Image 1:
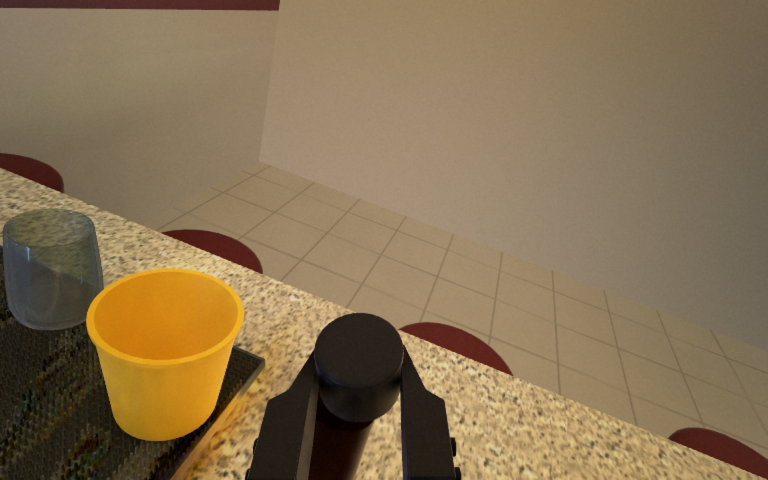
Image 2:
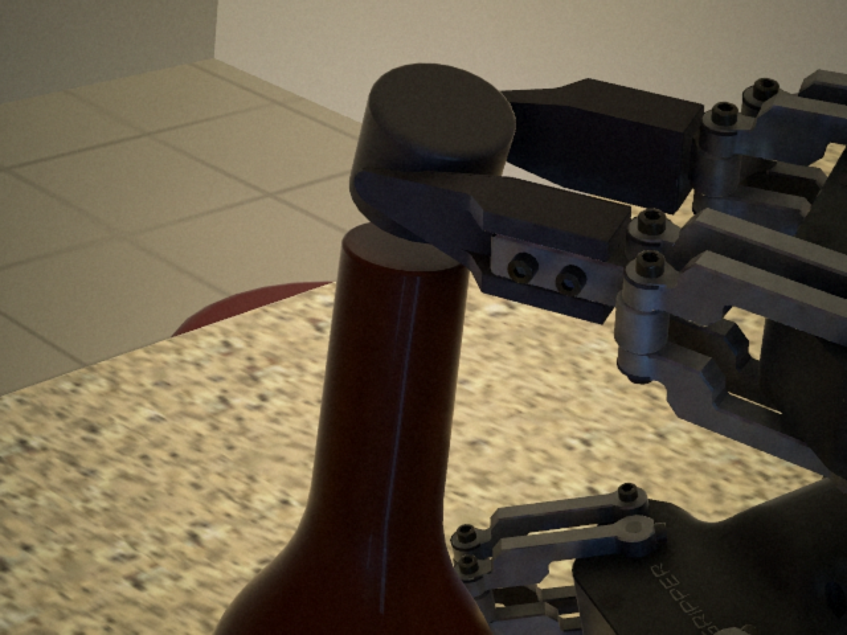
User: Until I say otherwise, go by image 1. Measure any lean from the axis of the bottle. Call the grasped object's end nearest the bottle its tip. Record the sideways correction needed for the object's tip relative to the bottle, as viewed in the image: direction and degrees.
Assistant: Left, 11°
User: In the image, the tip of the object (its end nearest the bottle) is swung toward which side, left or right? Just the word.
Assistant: right
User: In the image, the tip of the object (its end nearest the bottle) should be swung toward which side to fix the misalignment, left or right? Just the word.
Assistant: left
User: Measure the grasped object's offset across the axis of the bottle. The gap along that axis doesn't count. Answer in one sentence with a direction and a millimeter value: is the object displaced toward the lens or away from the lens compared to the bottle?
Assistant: It is displaced 0.9 mm away from the lens.
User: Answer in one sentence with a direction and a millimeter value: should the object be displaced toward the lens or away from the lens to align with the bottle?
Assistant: It should be displaced 0.9 mm toward the lens.
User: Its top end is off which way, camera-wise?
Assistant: Toward the camera.
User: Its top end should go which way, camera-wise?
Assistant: Away from the camera.
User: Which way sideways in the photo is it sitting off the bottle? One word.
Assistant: right
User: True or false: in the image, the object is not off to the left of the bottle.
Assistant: True
